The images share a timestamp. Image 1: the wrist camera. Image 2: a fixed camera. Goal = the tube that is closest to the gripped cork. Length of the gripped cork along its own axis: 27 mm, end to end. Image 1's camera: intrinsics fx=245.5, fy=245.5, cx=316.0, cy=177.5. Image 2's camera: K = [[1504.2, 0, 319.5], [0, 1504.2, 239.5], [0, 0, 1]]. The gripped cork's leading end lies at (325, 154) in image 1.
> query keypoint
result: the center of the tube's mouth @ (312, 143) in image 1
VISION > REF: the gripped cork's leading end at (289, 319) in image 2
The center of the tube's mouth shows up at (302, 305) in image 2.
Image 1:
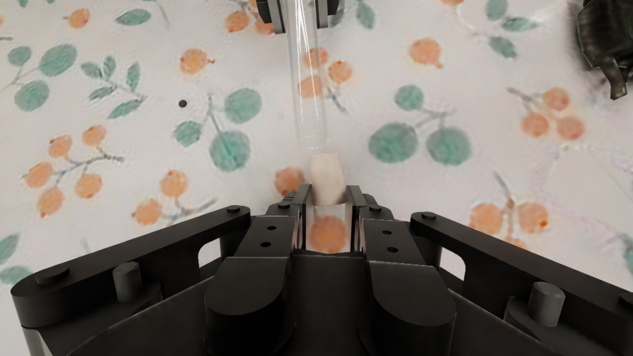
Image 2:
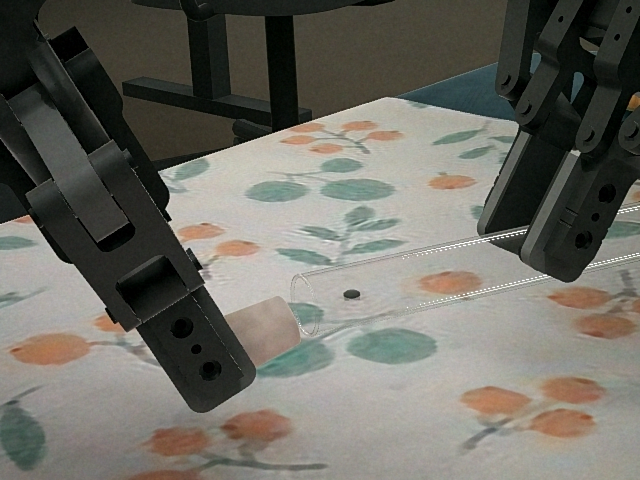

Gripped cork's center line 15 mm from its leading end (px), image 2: (244, 340)
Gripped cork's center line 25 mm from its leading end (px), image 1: (329, 200)
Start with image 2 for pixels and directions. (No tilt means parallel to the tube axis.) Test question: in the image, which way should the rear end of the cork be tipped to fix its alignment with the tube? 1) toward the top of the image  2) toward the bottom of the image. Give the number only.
1
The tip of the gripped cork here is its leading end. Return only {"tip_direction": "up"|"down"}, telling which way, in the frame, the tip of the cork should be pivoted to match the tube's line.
{"tip_direction": "down"}
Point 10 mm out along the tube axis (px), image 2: (272, 312)
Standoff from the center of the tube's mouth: 7.3 mm
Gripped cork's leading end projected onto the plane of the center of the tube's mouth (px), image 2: (311, 314)
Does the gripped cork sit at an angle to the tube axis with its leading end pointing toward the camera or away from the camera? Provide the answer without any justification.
Toward
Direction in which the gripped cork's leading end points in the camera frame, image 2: [0.88, -0.39, 0.28]
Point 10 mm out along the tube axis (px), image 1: (314, 160)
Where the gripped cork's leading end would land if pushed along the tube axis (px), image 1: (323, 142)
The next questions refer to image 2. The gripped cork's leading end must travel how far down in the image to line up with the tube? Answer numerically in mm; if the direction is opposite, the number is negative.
-3.0
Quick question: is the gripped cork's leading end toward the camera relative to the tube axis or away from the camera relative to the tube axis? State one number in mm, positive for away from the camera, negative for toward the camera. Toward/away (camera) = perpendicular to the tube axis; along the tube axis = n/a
-5.5
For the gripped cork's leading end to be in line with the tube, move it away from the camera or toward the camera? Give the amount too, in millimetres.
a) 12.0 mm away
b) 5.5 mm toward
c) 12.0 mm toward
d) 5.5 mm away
d
